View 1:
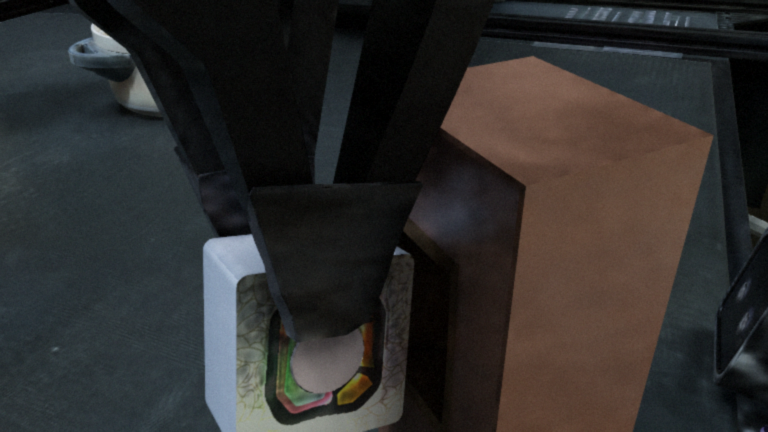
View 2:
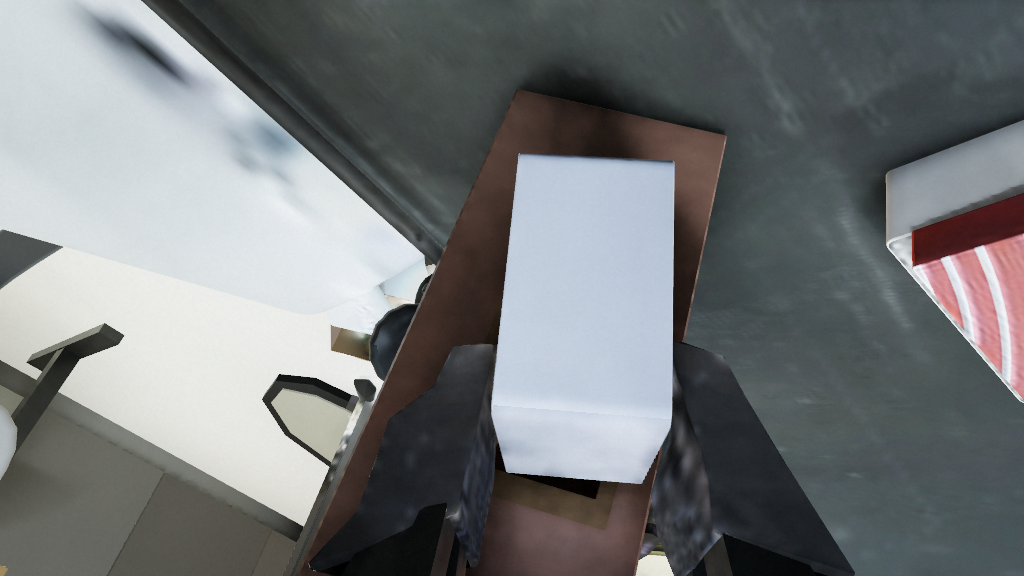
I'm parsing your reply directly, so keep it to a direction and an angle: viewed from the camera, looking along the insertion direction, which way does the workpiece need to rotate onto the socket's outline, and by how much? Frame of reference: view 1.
clockwise 11.4°

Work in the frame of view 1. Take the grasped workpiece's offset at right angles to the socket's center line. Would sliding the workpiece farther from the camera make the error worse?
Yes

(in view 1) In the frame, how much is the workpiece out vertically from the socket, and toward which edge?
3.3 mm, toward the top edge

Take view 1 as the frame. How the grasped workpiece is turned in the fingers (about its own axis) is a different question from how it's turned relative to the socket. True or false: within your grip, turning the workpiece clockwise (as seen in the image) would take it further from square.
True

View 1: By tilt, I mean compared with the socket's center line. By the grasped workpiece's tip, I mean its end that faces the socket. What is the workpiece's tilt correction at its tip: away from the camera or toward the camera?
The tip needs 7.9° toward the camera.

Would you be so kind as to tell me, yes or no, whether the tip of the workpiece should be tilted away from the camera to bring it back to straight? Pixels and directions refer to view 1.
No

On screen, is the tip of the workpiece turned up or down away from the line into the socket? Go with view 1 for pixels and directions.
down

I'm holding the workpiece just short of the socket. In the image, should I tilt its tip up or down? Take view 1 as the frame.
Up
